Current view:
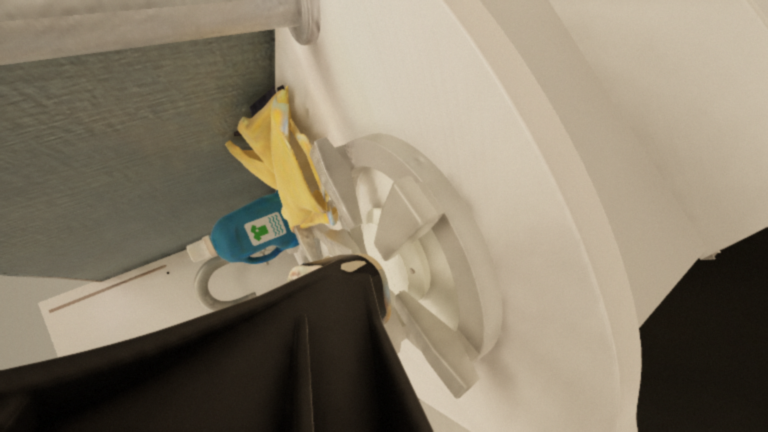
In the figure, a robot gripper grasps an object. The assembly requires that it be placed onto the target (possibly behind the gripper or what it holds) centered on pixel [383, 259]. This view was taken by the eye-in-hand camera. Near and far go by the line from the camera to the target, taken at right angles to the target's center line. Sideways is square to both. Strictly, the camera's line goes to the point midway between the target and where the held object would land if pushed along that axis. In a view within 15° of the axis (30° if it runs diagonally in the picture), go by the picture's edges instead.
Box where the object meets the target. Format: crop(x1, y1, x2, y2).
crop(320, 160, 570, 410)
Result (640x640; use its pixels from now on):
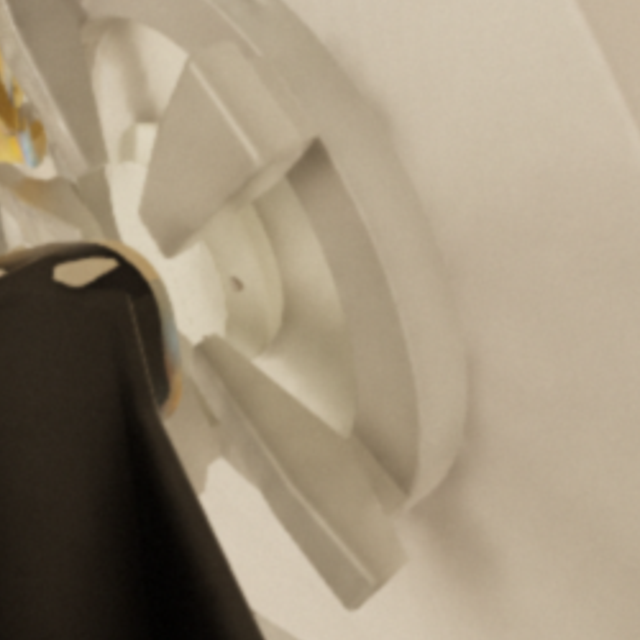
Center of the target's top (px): (163, 255)
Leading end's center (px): (111, 329)
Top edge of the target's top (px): (115, 166)
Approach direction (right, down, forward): [0.82, -0.38, 0.42]
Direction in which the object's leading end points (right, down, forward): [0.60, -0.16, 0.78]
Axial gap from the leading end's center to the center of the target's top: 25.2 mm
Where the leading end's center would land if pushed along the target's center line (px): (233, 260)
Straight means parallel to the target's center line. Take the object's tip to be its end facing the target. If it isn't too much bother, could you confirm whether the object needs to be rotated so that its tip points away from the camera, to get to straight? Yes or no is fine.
No
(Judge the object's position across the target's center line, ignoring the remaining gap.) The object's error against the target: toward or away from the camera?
Toward
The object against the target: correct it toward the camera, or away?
away
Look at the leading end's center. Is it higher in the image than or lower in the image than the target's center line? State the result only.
Lower
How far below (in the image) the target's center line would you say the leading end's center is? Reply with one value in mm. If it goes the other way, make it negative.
7.3
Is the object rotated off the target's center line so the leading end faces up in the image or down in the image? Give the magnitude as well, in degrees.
Down, 1 degree
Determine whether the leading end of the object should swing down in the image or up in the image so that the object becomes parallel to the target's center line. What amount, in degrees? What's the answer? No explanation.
Up, 1 degree
